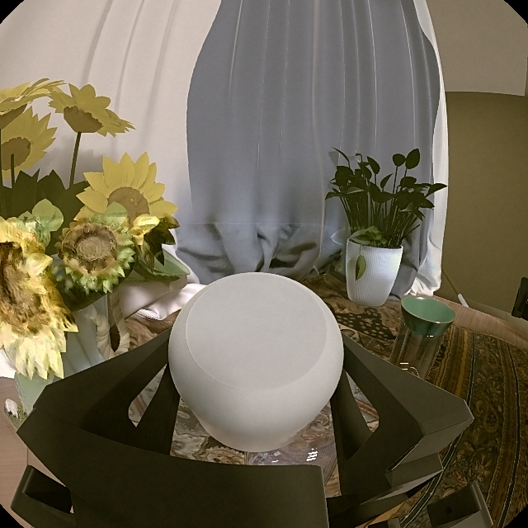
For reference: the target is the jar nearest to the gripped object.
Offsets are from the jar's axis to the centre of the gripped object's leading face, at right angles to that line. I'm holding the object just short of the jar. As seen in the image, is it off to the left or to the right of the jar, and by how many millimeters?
To the left, 28.2 mm
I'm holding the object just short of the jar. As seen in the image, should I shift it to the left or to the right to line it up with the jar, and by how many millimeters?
To the right, 28.2 mm
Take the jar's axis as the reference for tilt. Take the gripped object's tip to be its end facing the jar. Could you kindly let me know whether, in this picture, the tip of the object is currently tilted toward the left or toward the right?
The tip is tilted toward the left.
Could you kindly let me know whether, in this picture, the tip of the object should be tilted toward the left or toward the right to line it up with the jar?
The tip should be tilted toward the right.
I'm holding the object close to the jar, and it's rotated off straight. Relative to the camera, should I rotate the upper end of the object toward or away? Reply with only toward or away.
away
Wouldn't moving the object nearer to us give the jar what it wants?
No
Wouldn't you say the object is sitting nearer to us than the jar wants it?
Yes
